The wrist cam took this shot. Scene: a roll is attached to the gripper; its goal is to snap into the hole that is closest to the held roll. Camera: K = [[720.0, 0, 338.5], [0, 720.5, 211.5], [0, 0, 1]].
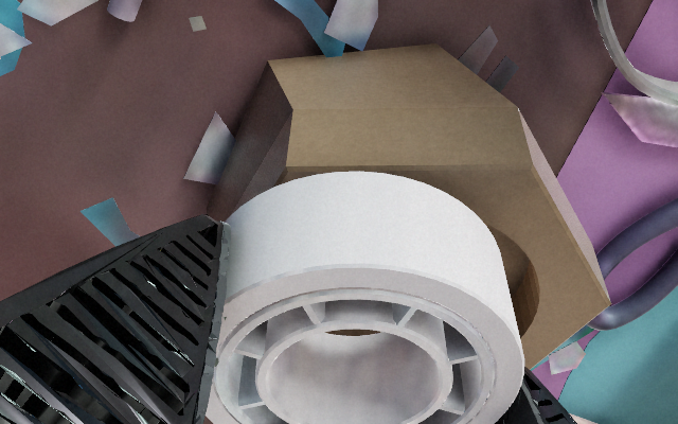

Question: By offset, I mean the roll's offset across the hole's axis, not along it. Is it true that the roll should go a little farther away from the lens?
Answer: Yes
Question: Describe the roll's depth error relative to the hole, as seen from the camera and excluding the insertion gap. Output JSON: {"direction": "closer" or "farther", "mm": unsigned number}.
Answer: {"direction": "closer", "mm": 26}
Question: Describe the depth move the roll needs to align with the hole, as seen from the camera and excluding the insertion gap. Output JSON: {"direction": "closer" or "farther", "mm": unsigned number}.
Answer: {"direction": "farther", "mm": 26}
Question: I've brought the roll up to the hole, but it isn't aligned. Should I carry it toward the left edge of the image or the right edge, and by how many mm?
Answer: The right edge, 10 mm
